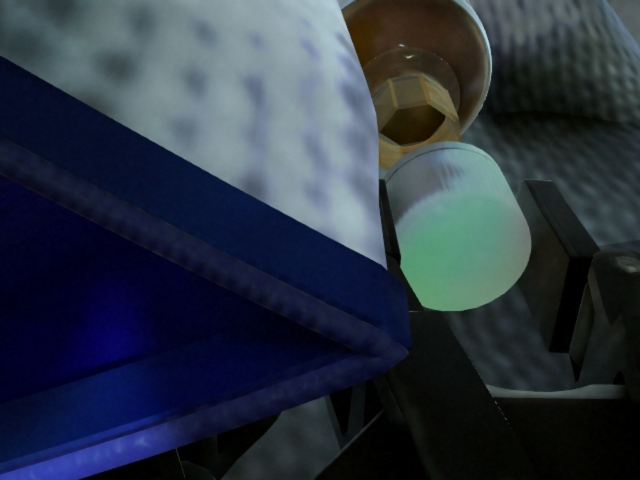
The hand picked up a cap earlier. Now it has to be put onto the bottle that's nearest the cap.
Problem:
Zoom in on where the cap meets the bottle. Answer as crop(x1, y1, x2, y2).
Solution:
crop(250, 30, 570, 350)
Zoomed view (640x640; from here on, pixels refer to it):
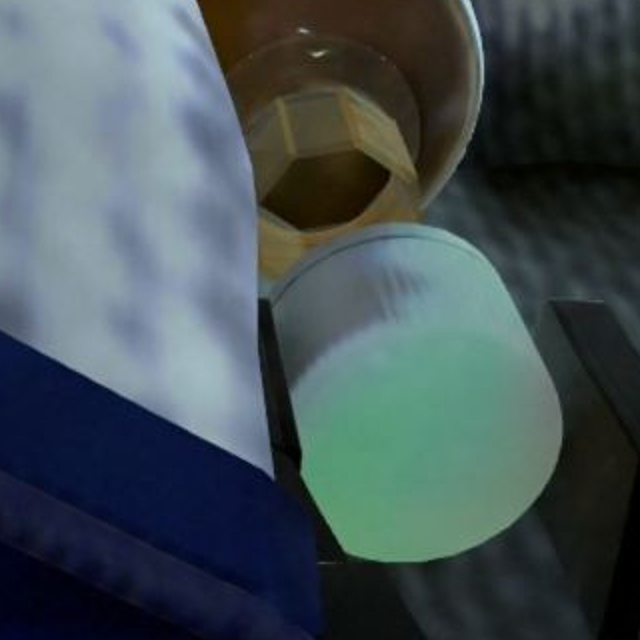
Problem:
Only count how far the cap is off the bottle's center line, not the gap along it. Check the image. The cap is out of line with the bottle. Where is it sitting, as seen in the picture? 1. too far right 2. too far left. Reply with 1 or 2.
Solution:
1
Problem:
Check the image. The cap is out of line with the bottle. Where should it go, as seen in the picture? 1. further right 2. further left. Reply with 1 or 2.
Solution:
2
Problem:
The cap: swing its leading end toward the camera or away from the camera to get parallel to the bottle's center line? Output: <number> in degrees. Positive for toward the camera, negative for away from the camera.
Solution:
-3.5
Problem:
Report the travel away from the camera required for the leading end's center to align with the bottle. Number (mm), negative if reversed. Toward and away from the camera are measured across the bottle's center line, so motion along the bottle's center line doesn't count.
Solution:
2.2
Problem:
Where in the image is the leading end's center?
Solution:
[380, 338]
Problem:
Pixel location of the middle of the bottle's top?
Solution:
[334, 224]
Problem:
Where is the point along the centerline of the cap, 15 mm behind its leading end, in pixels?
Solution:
[398, 411]
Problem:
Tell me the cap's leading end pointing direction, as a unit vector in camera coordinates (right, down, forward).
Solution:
[0.00, -0.58, 0.82]
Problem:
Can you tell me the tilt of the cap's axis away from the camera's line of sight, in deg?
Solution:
33.3 degrees
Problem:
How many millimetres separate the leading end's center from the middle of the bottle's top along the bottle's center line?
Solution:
38.2 mm
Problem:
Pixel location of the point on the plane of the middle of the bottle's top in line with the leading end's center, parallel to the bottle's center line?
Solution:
[344, 206]
